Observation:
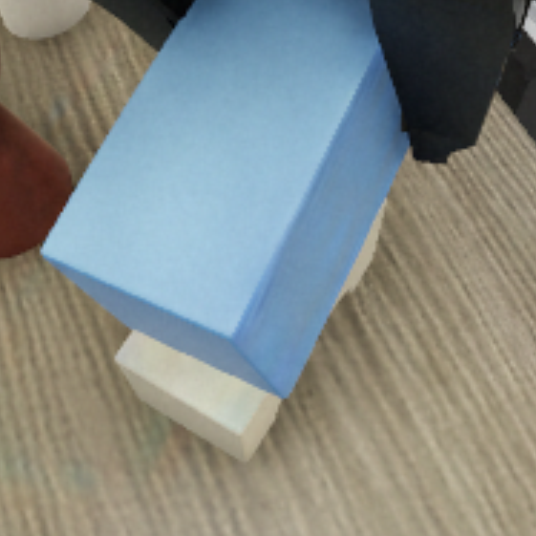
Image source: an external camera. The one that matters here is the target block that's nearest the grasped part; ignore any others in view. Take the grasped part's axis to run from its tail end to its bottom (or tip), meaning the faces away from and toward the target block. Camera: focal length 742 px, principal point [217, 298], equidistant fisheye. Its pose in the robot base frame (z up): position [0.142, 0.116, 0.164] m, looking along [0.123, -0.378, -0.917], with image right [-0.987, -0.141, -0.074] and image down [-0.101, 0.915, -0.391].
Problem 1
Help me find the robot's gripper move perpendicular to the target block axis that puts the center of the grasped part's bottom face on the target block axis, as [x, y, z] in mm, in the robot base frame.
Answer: [6.5, -2.7, 0.0]
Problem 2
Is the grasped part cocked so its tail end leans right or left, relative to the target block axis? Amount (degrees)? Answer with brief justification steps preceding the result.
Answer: Bottom at [290, 194]
20 mm back along its center line: [255, 123]
If it were straight, that would be at [291, 116]
The difference has a component of 36.0 px left
At about 7.61 px/mm, that's 36.0 / 7.61 = 4.7 mm
Its tail end leans asin(4.7 / 20) = 14° that way, so its bottom points right
Answer: 14 degrees left
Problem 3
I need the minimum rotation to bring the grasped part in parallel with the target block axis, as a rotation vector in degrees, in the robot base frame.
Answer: [3, -13, 0]
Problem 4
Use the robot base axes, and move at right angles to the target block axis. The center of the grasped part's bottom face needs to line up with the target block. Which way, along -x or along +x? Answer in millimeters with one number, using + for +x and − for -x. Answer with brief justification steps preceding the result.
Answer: Move right ≈ -6.1 mm, along [-0.99, -0.13, 0.00]
Move to the far side ≈ 3.5 mm, along [0.13, -0.99, 0.00]
x: -6.1 × -0.99 + 3.5 × 0.13 = 6.5 mm
Answer: 6.5
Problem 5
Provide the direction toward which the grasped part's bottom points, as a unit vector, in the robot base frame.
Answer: [-0.23, -0.05, -0.97]
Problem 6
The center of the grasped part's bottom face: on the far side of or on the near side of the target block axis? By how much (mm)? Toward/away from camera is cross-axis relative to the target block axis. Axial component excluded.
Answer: 3.5 mm to the near side
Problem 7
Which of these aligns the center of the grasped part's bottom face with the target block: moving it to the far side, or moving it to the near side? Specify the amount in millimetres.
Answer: 3.5 mm to the far side
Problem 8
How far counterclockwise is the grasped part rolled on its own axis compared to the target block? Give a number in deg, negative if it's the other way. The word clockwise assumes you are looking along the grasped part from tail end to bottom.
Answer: 3
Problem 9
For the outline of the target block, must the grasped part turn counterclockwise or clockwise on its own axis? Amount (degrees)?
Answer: 3 degrees clockwise
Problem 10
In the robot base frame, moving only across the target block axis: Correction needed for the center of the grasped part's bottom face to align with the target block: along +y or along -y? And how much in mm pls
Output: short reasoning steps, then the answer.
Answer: Move right ≈ -6.1 mm, along [-0.99, -0.13, 0.00]
Move to the far side ≈ 3.5 mm, along [0.13, -0.99, 0.00]
y: -6.1 × -0.13 + 3.5 × -0.99 = -2.7 mm
Answer: 2.7 mm -y
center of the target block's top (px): [256, 272]
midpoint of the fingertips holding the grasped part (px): [345, 72]
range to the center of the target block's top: 14.9 cm
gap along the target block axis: 35.9 mm
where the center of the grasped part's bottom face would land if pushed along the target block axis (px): [287, 288]
